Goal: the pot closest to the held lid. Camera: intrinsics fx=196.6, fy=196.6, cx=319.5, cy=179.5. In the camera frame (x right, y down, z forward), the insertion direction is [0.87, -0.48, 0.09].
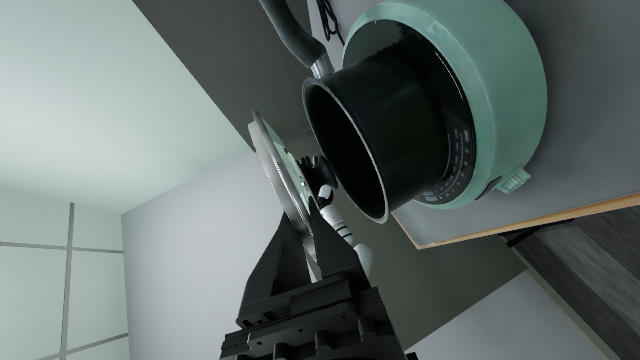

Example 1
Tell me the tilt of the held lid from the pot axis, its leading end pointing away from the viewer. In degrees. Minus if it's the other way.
1
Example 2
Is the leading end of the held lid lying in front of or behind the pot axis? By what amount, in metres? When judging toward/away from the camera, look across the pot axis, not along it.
Unclear from this view: probably between 0.0170 m in front and 0.0050 m behind. A closer look or another angle would help.
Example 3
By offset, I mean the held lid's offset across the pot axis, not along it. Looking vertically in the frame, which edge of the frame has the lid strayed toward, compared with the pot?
The bottom edge
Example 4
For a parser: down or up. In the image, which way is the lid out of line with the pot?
down
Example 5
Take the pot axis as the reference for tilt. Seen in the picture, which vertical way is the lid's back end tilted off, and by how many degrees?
Up, 2°
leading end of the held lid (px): [330, 170]
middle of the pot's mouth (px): [340, 156]
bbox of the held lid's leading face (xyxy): [323, 156, 338, 185]
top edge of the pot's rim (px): [306, 93]
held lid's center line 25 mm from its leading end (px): [312, 179]
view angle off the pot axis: 76°
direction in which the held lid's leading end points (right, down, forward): [0.89, -0.44, 0.12]
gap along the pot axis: 0.0193 m
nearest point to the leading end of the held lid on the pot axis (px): [327, 163]
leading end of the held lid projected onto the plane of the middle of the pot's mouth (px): [344, 163]
